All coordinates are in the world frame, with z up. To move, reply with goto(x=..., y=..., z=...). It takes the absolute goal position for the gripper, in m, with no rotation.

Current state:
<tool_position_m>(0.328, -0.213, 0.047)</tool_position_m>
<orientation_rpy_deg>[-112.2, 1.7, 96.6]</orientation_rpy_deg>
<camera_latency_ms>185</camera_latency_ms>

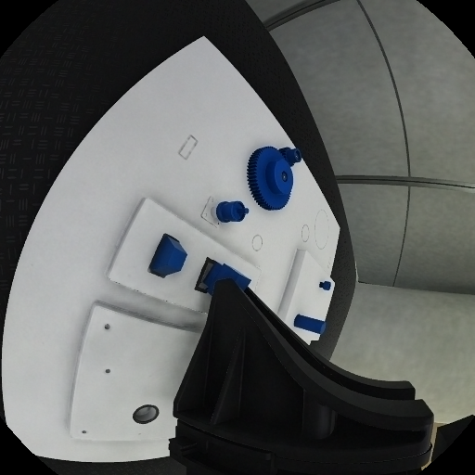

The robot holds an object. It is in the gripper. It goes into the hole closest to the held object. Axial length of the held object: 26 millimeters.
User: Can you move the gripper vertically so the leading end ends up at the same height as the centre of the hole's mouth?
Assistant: goto(x=0.328, y=-0.213, z=0.044)
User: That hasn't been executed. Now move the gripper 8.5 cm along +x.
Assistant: goto(x=0.413, y=-0.213, z=0.047)
